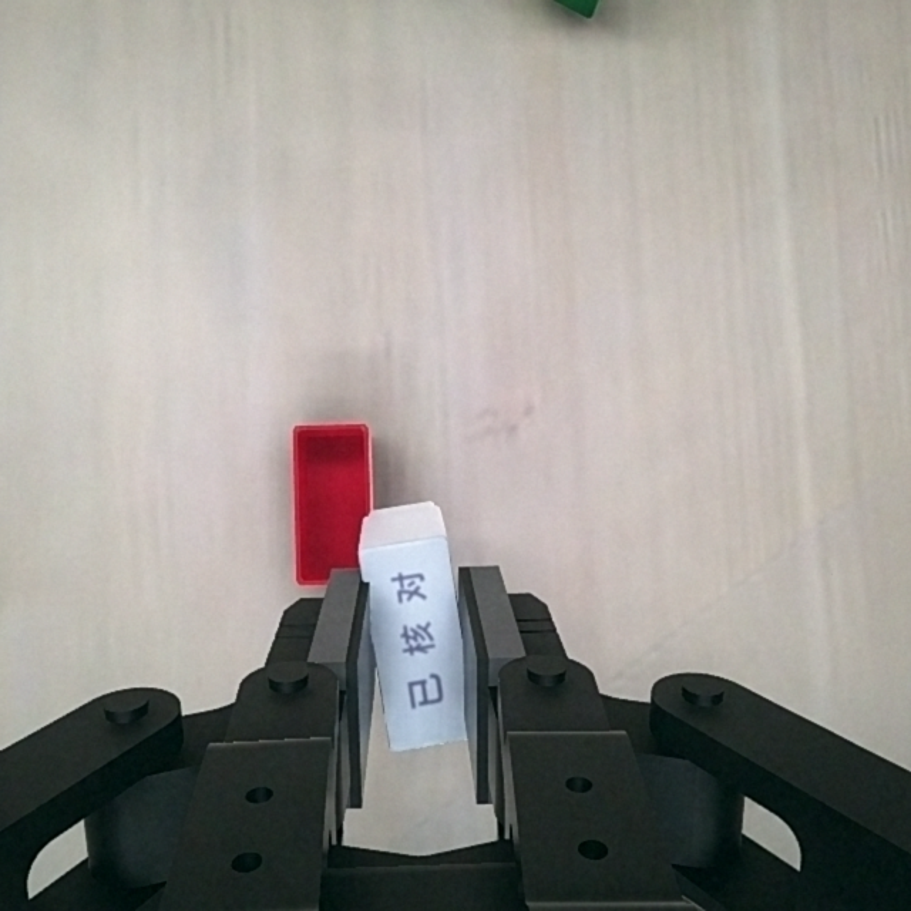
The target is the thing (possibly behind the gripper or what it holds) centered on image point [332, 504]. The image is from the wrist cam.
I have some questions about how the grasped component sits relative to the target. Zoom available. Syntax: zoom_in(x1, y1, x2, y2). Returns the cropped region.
zoom_in(190, 320, 660, 790)
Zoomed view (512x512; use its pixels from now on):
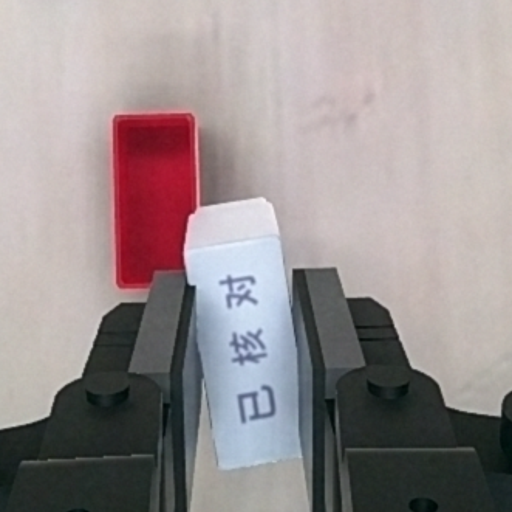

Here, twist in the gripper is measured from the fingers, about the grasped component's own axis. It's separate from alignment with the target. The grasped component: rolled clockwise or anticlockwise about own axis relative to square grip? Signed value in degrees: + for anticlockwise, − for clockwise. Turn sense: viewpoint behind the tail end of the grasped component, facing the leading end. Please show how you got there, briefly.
Across its leading end, its midline runs from [207, 289] to [278, 277]
Square in the fingers, that would run from [207, 284] to [278, 282]
So it's rolled about 8° anticlockwise
So: 8

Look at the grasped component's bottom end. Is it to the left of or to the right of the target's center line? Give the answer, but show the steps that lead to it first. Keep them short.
Leading end at [242, 283], target at [155, 200]
Gap along the axis ≈ 3.9 mm
Pushed straight in, it lands at [242, 281]
Its miss has a component of 87.5 px to the right
Scale that way ≈ 4.7 px/mm
Offset = 87.5 / 4.7 = 18.6 mm
So: Right

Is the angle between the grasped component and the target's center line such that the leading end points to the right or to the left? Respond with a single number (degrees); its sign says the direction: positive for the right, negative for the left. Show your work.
Leading end at [242, 283]
50 mm back along its center line: [247, 336]
If it were straight, that would be at [247, 308]
The difference has a component of 0.2 px to the left
At about 6.25 px/mm, that's 0.2 / 6.25 = 0.0 mm
Its tail end leans asin(0.0 / 50) = 0° that way
So: 0

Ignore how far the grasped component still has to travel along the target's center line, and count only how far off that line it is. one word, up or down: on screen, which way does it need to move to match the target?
up

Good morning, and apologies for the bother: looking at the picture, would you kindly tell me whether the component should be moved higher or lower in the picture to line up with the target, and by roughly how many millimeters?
Higher, by 17.3 mm

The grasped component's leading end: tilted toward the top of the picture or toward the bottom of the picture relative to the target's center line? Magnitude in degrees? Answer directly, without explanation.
5° up

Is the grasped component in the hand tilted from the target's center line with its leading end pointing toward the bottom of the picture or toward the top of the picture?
Up

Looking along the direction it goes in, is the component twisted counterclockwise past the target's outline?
Yes.

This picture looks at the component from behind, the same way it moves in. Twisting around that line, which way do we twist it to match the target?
Clockwise.
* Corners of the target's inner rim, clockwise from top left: [116, 119], [190, 117], [194, 282], [120, 284]
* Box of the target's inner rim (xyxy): [116, 117, 194, 284]
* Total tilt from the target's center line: 5°
